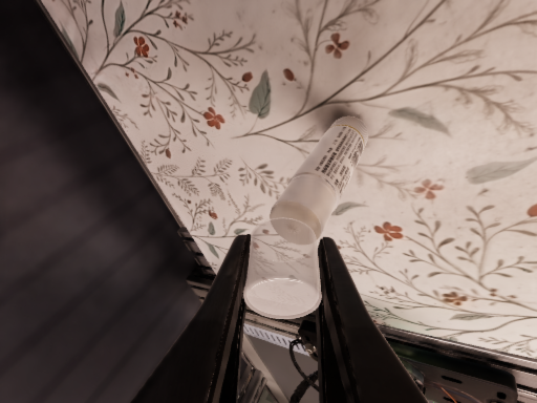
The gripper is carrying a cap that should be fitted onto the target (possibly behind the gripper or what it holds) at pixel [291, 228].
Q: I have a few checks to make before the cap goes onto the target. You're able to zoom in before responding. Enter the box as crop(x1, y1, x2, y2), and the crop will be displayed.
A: crop(190, 180, 350, 340)
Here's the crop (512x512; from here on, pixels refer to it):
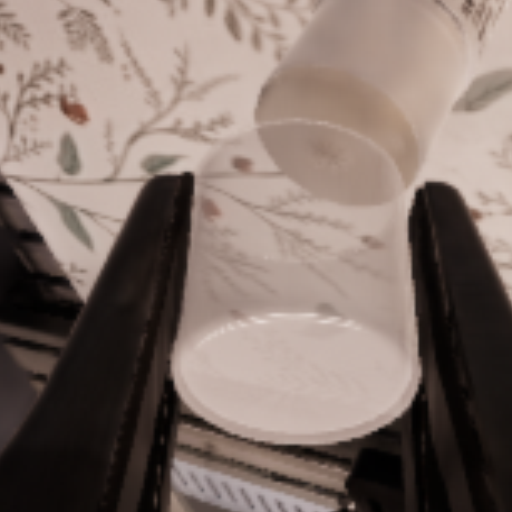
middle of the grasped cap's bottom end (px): (297, 195)
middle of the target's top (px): (324, 154)
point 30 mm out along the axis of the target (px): (211, 340)
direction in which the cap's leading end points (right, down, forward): [0.05, -0.64, 0.77]
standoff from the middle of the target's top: 8 mm
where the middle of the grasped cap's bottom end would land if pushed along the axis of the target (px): (322, 154)
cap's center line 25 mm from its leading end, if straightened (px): (196, 361)
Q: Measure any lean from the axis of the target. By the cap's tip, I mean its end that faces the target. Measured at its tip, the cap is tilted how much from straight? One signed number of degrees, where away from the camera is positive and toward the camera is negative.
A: +9°
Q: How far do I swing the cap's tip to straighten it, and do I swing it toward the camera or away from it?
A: 9°, toward the camera
